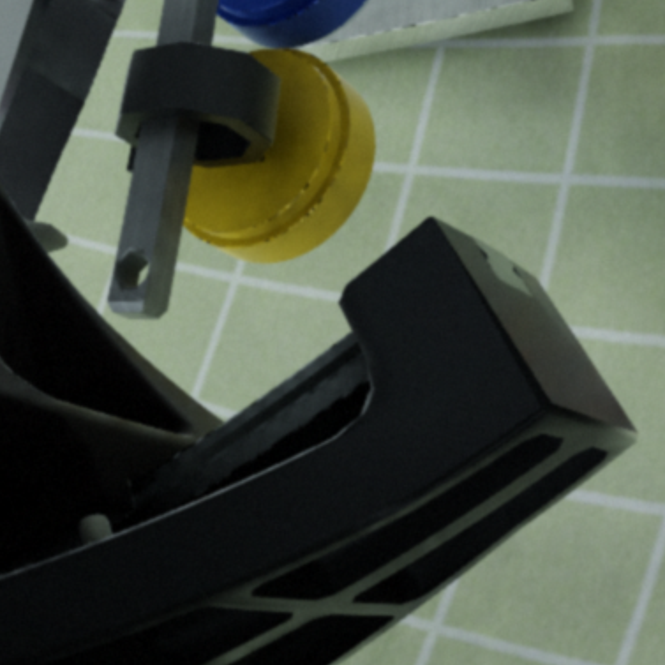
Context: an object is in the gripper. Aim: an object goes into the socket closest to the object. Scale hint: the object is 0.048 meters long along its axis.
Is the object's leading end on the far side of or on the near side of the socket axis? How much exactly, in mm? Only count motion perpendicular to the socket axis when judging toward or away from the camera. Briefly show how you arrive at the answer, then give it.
Leading end at (64, 241), socket at (131, 269)
Gap along the axis ≈ 15.8 mm
Pushed straight in, it lands at (120, 268)
Its miss has a component of 9.9 px to the far side
Scale that way ≈ 4.09 px/mm
Offset = 9.9 / 4.09 = 2.4 mm
So: Far side, 2.4 mm
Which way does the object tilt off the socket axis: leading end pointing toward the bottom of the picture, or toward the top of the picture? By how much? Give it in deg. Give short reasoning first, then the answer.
Leading end at (64, 241)
10 mm back along its center line: (24, 235)
If it were straight, that would be at (25, 222)
The difference has a component of 11.5 px toward the bottom of the picture
At about 5.97 px/mm, that's 11.5 / 5.97 = 1.9 mm
Its tail end leans asin(1.9 / 10) = 11° that way, so its leading end points toward the top of the picture
So: Up, 11 degrees
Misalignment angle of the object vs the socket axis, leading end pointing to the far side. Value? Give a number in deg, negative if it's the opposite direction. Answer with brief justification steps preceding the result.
Leading end at (64, 241)
10 mm back along its center line: (24, 235)
If it were straight, that would be at (25, 222)
The difference has a component of 3.6 px to the near side
At about 4.06 px/mm, that's 3.6 / 4.06 = 0.9 mm
Its tail end leans asin(0.9 / 10) = 5° that way, so its leading end points to the far side
So: 5
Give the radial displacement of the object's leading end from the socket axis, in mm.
2.5 mm
